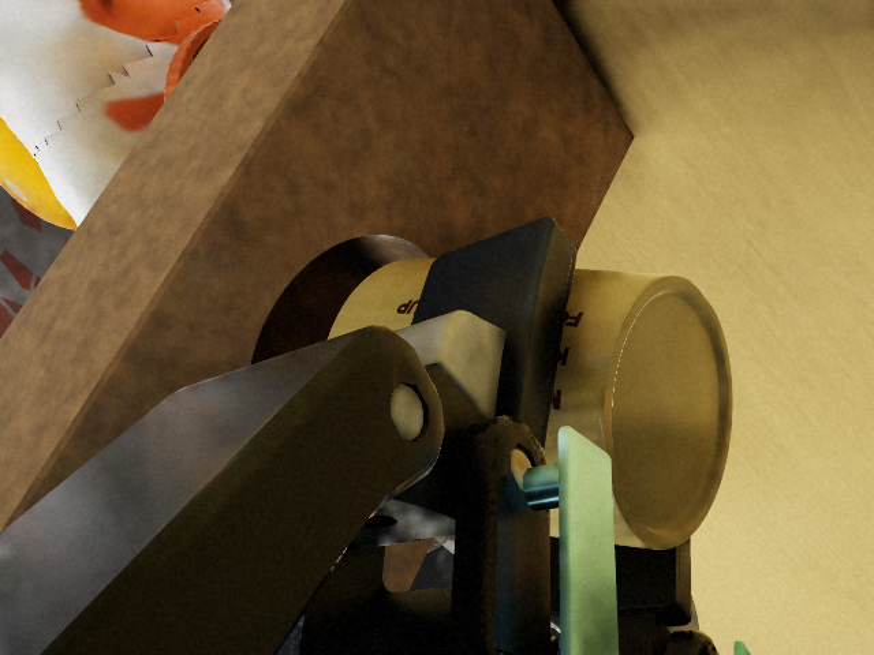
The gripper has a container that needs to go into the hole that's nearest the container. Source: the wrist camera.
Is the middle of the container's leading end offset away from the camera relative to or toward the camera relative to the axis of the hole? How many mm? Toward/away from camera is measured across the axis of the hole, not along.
Away, 6 mm
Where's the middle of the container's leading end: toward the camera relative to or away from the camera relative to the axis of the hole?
Away
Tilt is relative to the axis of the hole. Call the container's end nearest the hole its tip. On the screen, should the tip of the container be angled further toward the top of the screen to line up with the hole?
Yes
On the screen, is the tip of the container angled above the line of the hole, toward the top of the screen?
No
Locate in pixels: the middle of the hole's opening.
(368, 378)
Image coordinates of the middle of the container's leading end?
(416, 386)
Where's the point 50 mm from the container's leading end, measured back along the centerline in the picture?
(665, 401)
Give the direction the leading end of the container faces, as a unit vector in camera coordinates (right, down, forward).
[-0.71, 0.01, 0.70]
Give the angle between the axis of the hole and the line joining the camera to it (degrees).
42°
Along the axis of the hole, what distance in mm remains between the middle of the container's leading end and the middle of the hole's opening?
7 mm
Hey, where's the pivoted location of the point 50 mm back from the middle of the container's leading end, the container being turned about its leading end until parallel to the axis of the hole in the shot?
(658, 462)
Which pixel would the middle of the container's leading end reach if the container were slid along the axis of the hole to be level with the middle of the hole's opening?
(392, 379)
